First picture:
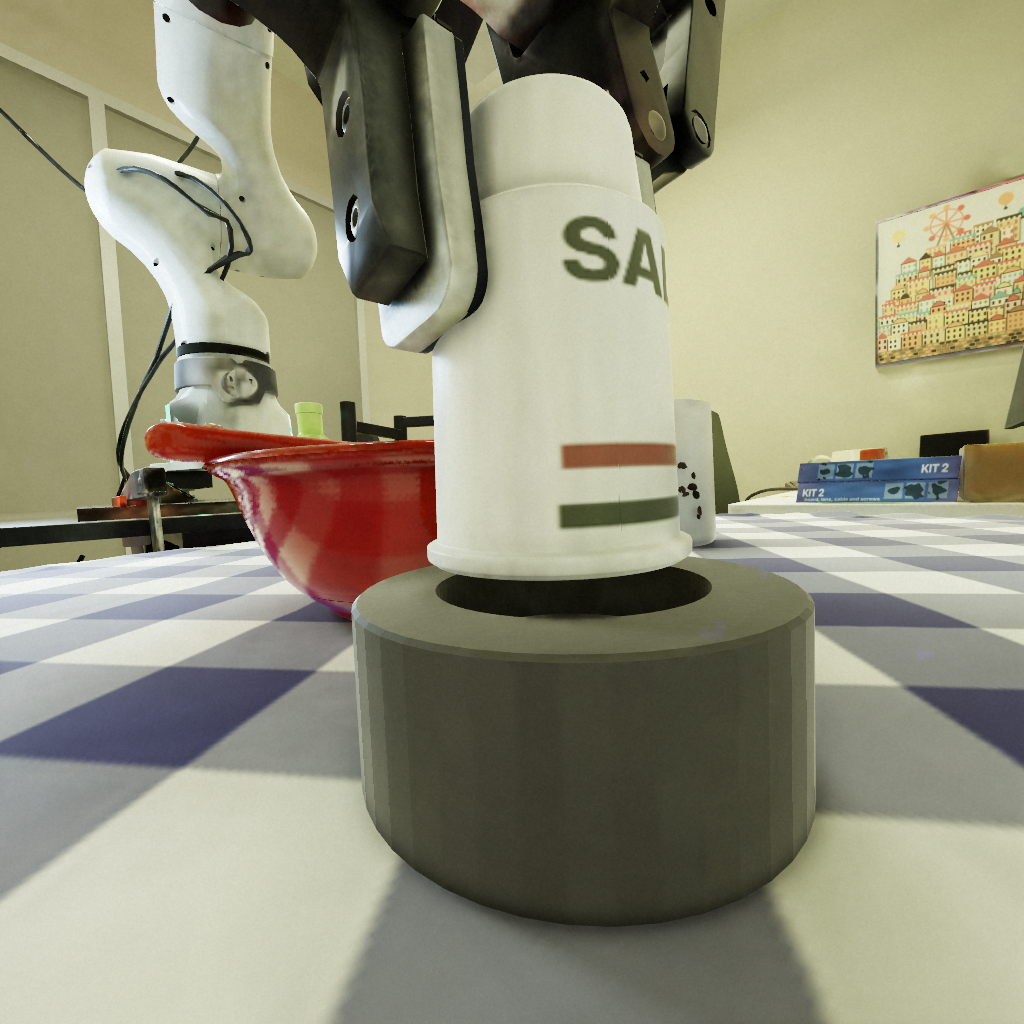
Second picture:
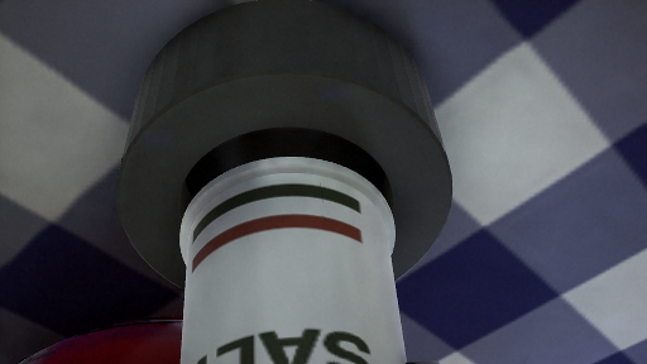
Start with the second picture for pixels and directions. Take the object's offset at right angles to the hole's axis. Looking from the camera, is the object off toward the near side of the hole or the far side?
Far side
